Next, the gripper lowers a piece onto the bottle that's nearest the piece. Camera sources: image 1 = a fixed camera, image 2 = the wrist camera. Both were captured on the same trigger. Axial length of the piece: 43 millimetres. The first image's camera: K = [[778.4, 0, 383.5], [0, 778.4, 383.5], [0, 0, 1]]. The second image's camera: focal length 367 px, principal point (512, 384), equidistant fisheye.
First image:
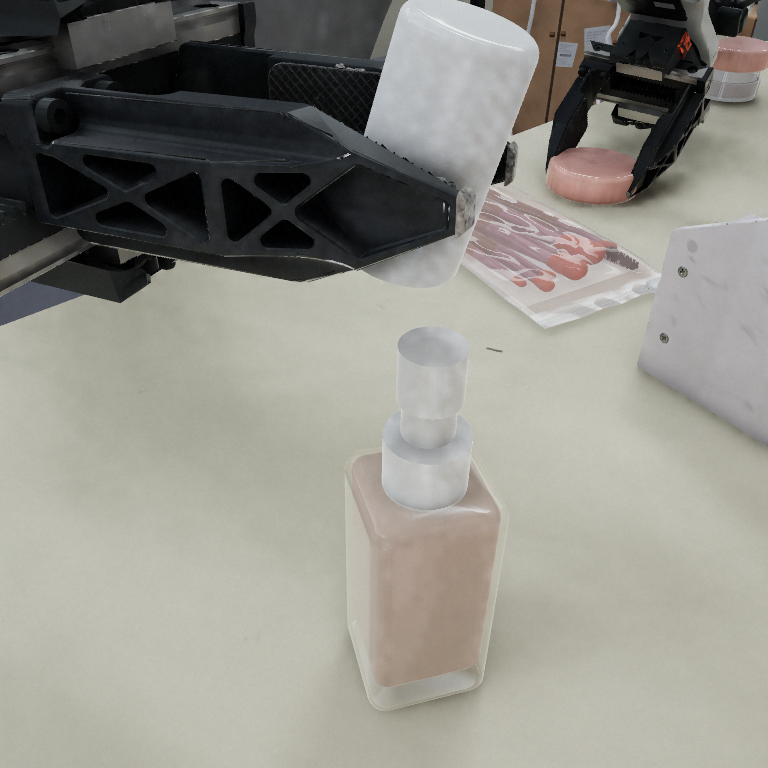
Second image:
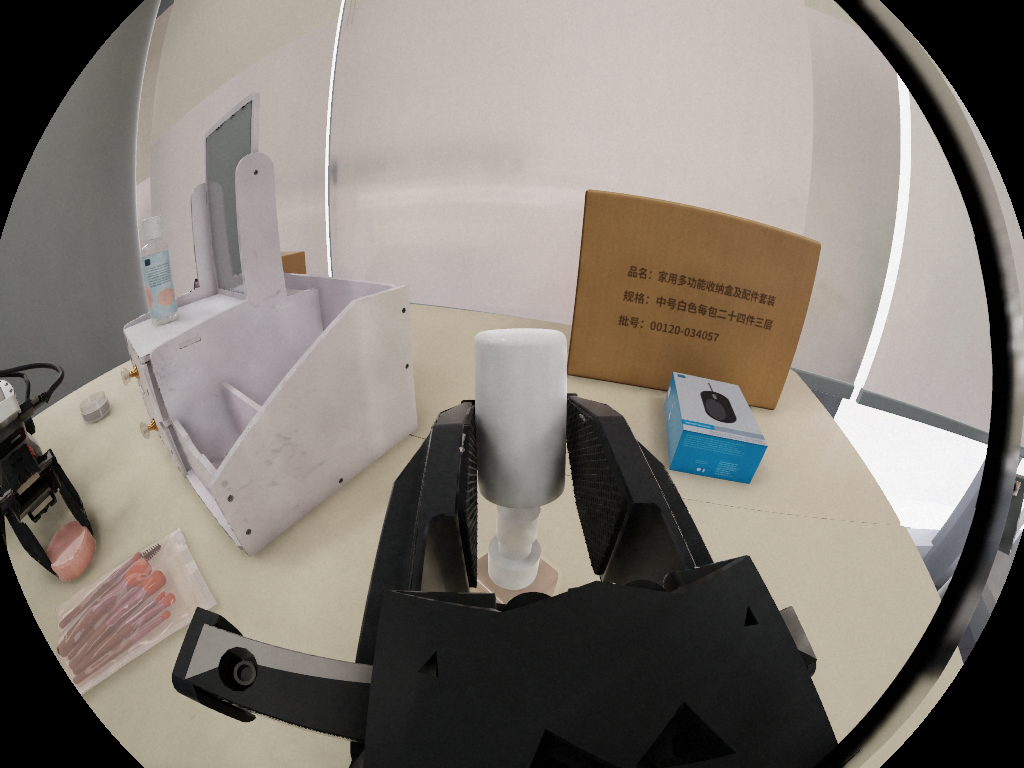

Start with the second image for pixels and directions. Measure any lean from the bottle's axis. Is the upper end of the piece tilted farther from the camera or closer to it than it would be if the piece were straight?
farther
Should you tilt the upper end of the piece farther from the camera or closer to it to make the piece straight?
closer
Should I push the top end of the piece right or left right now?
Right
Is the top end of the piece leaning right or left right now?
Left
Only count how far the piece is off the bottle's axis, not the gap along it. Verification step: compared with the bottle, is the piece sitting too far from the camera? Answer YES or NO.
NO
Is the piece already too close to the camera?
Yes
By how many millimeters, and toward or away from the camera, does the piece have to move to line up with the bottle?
9 mm away from the camera.
